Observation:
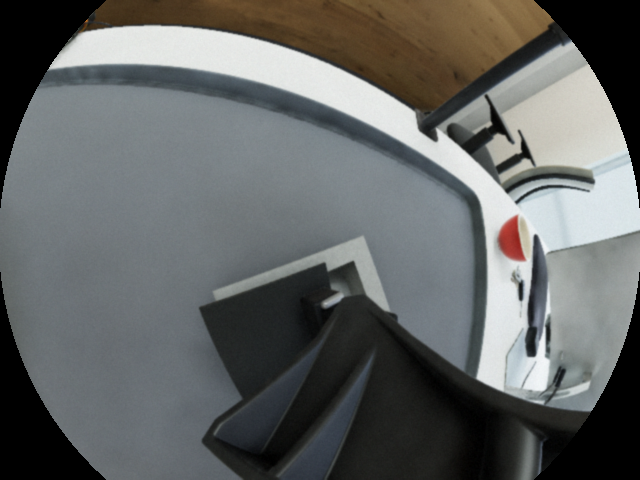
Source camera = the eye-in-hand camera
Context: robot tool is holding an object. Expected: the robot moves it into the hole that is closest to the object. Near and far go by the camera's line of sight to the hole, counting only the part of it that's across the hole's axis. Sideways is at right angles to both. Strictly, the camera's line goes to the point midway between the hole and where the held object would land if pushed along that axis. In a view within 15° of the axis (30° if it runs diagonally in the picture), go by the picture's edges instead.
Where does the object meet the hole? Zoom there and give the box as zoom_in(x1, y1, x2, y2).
zoom_in(60, 100, 440, 480)
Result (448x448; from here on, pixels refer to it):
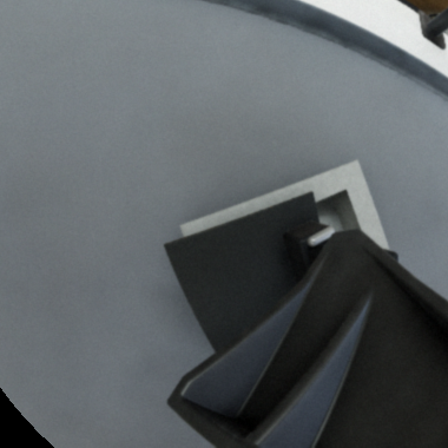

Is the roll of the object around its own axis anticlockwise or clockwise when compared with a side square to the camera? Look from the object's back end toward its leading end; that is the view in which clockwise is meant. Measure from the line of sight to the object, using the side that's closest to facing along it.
clockwise
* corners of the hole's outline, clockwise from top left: (225, 238), (346, 189), (379, 280), (273, 341)
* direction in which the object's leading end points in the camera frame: [-0.55, 0.00, 0.83]
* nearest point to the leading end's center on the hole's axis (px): (321, 268)
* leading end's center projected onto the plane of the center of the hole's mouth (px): (257, 271)
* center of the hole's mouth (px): (312, 265)
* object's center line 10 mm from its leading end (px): (271, 284)

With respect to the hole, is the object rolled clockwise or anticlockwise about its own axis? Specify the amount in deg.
2° clockwise

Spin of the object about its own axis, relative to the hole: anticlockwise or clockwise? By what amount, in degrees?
2° clockwise

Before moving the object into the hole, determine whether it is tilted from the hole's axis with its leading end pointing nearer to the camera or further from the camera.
nearer

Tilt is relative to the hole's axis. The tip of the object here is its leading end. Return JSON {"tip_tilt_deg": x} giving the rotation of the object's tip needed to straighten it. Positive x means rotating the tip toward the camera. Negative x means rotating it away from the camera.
{"tip_tilt_deg": -15}
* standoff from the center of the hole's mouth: 11.3 mm
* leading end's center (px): (262, 276)

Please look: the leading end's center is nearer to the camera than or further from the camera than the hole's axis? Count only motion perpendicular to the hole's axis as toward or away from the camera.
nearer

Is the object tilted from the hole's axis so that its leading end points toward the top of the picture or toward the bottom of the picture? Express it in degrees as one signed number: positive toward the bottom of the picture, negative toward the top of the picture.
-3

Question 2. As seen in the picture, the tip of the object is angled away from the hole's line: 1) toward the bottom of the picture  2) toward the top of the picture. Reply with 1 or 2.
2
